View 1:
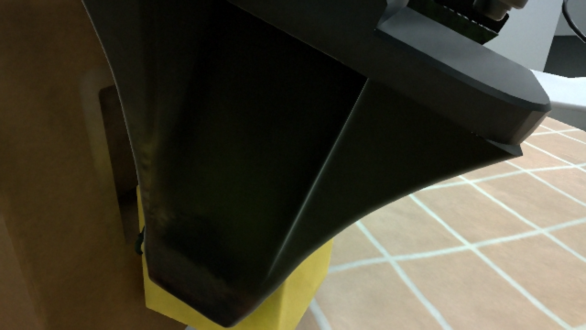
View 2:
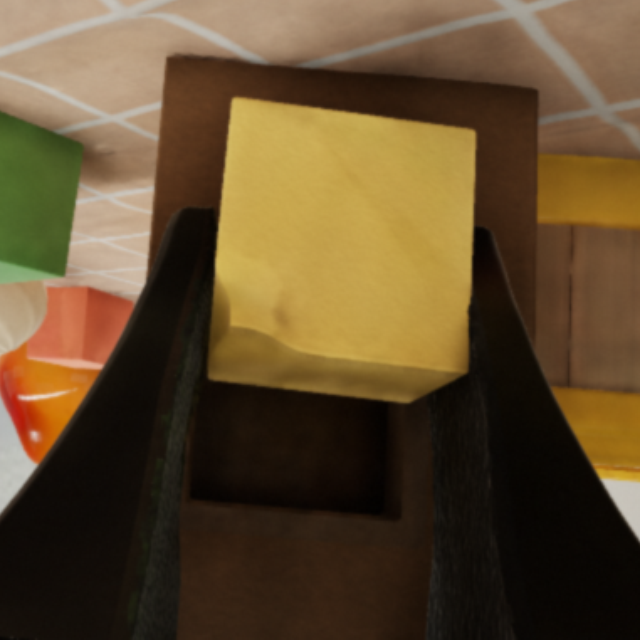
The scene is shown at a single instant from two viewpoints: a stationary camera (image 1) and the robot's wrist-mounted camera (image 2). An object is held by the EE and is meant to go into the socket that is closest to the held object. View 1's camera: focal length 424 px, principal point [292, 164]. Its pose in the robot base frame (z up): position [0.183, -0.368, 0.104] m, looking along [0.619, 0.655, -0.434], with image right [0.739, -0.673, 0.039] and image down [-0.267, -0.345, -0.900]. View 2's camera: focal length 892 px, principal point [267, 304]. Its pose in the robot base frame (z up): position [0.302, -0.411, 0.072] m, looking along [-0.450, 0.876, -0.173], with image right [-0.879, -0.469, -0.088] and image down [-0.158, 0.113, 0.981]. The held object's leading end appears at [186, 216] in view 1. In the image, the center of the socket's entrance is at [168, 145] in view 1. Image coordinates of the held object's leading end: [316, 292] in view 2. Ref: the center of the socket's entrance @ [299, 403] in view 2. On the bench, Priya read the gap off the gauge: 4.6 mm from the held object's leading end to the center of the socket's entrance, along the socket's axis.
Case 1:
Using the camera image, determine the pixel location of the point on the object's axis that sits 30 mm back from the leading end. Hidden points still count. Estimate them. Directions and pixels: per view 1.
[292, 255]
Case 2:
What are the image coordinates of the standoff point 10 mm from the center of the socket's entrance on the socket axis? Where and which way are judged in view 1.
[203, 152]
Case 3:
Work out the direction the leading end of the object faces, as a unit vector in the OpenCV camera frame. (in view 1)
[-0.91, -0.27, 0.32]
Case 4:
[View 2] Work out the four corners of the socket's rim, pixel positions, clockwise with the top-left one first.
[201, 289], [409, 304], [401, 521], [184, 508]
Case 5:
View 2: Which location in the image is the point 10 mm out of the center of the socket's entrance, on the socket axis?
[304, 399]
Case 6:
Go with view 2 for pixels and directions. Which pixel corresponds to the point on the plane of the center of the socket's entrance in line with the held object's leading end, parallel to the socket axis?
[314, 297]
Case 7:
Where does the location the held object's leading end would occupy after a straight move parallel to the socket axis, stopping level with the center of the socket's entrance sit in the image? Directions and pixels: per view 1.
[172, 212]
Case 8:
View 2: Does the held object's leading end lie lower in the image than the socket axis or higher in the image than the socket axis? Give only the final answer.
Higher
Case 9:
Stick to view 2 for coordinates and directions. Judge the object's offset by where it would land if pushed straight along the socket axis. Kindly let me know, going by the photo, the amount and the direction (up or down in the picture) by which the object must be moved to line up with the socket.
Down, 18.6 mm
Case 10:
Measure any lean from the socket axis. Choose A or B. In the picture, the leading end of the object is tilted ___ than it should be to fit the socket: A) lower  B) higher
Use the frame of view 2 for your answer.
A
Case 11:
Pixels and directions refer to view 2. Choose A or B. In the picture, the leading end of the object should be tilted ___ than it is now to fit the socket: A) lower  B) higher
B
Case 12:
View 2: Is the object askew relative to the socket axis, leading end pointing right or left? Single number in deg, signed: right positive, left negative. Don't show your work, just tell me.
-2
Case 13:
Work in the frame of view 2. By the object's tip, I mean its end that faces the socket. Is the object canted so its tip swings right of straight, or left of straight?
Left
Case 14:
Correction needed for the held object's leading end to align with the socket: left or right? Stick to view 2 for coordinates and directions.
Left
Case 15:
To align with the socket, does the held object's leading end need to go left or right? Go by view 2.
Left
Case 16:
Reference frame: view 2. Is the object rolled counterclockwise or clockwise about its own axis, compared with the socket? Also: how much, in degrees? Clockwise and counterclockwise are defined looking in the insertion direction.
Clockwise, 1°
